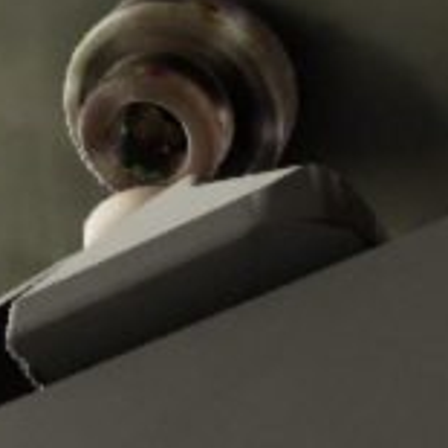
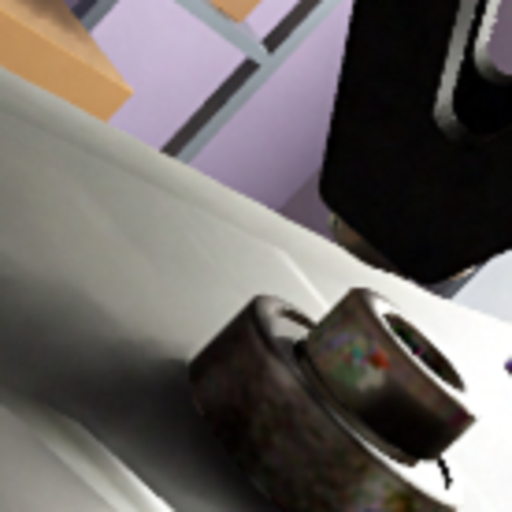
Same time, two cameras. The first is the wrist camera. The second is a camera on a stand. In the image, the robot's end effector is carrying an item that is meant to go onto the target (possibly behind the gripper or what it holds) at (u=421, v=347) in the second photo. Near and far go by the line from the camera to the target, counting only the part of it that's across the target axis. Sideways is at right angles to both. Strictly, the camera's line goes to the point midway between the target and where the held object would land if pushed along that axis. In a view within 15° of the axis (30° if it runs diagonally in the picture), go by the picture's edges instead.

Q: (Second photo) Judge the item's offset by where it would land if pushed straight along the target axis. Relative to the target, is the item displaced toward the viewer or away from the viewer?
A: Away from the viewer
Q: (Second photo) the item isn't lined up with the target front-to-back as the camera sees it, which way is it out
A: back, away from the camera
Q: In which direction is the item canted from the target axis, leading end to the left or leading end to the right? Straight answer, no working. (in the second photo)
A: Right
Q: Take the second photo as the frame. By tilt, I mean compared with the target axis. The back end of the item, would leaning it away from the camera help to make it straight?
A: Yes
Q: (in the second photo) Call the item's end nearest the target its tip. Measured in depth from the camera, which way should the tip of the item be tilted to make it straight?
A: Toward the camera
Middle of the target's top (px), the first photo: (145, 143)
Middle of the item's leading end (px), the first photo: (145, 227)
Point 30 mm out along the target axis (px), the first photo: (53, 270)
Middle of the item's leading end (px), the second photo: (399, 249)
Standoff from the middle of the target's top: 0.5 cm
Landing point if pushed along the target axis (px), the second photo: (365, 283)
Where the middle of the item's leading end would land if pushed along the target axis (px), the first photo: (158, 207)
